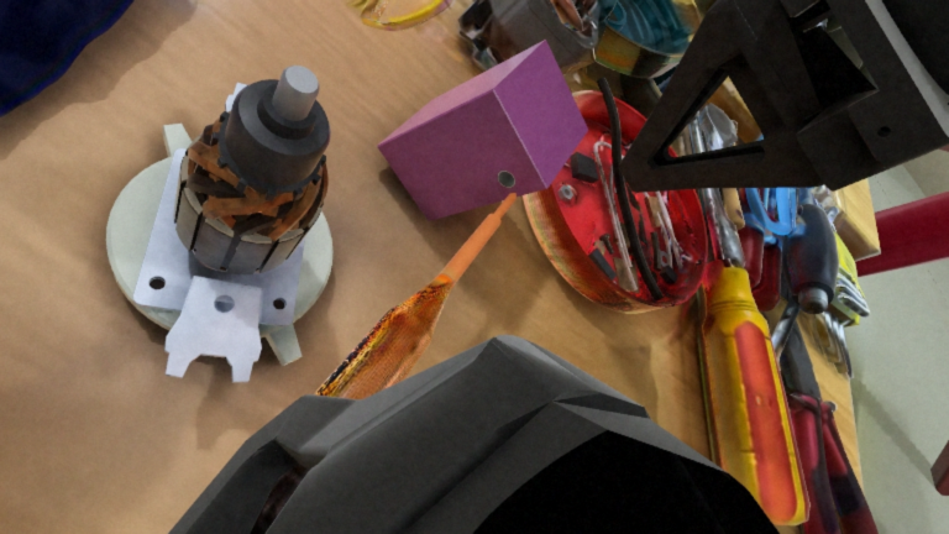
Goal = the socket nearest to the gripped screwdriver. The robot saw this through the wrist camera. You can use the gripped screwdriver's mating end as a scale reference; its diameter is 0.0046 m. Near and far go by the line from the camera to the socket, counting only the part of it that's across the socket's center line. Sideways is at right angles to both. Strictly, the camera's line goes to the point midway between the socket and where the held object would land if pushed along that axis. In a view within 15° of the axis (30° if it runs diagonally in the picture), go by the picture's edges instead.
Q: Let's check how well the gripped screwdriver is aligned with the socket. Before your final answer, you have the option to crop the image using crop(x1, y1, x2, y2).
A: crop(450, 130, 580, 260)
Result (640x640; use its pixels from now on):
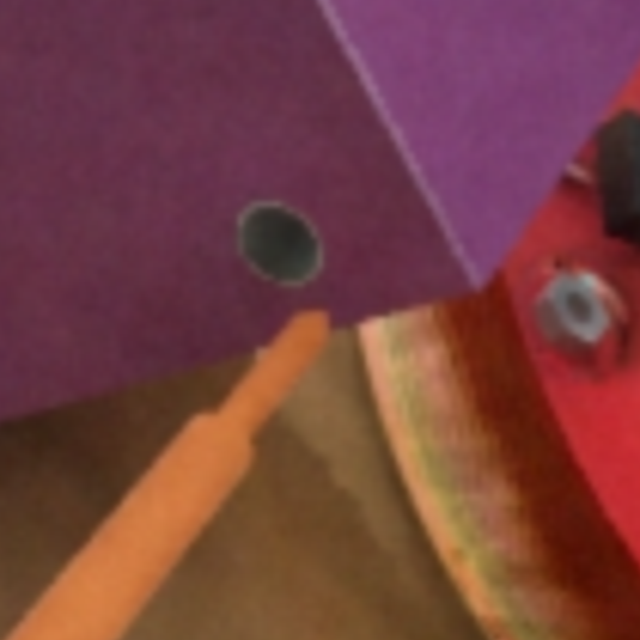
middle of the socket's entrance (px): [279, 244]
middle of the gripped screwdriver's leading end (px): [322, 314]
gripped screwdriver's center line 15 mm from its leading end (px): [218, 444]
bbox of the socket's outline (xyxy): [239, 205, 319, 281]
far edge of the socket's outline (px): [259, 270]
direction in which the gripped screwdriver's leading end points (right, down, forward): [0.46, -0.61, 0.64]
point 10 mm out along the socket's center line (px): [208, 331]
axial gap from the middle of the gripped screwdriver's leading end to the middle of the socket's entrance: 2.3 mm
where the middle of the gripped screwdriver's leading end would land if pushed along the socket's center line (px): [338, 294]
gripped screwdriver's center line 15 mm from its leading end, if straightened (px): [215, 454]
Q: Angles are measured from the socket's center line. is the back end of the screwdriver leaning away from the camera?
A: no
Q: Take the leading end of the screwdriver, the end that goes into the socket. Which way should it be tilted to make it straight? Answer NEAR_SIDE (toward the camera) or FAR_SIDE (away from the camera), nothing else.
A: NEAR_SIDE
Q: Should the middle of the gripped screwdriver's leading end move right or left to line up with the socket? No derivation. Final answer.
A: left
